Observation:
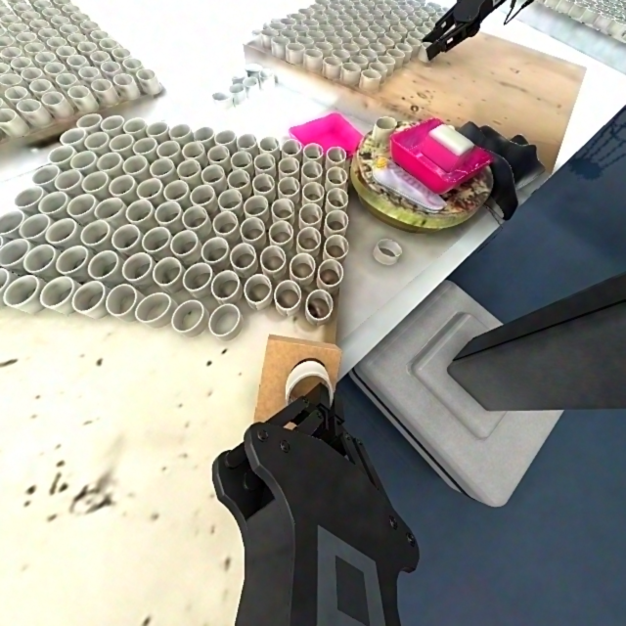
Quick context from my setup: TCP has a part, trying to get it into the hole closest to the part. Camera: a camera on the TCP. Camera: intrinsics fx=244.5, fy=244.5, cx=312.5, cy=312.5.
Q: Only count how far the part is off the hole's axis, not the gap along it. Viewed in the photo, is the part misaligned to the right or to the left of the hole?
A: Left

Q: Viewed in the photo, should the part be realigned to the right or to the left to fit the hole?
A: Right

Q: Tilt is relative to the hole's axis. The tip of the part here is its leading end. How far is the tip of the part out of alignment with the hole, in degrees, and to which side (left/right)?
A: 4 degrees, right

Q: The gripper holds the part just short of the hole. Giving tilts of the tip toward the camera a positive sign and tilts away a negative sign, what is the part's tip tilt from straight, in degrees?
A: +8°

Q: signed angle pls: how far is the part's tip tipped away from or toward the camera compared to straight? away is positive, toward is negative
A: -8°

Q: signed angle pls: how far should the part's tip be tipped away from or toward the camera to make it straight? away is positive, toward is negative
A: +8°

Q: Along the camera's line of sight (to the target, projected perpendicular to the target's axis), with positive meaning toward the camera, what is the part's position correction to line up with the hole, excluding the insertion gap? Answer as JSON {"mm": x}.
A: {"mm": -2.7}

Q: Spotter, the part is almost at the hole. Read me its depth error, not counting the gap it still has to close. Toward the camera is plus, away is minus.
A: +2.7 mm

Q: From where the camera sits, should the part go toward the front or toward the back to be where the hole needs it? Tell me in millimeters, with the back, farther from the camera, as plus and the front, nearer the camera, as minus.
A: +2.7 mm
